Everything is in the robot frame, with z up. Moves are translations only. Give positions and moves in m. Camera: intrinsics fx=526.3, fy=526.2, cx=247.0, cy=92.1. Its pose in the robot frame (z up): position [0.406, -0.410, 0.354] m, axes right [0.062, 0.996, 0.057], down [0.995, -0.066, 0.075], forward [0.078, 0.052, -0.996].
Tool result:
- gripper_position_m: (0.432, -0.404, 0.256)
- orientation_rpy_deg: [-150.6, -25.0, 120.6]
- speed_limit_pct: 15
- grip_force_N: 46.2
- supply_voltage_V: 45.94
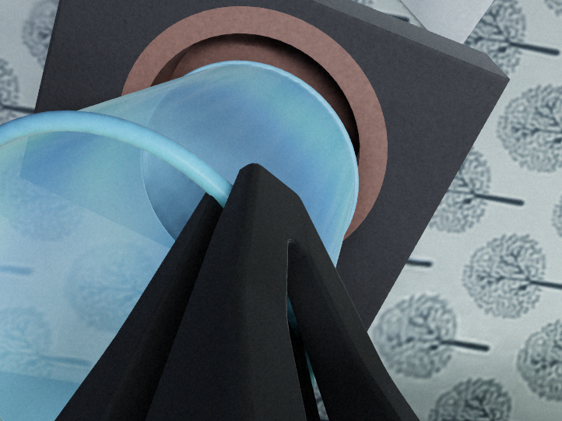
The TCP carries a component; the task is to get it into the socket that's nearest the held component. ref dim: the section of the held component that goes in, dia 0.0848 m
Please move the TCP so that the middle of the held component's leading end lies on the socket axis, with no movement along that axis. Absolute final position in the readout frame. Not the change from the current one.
(0.425, -0.405, 0.257)
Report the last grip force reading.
46.2 N
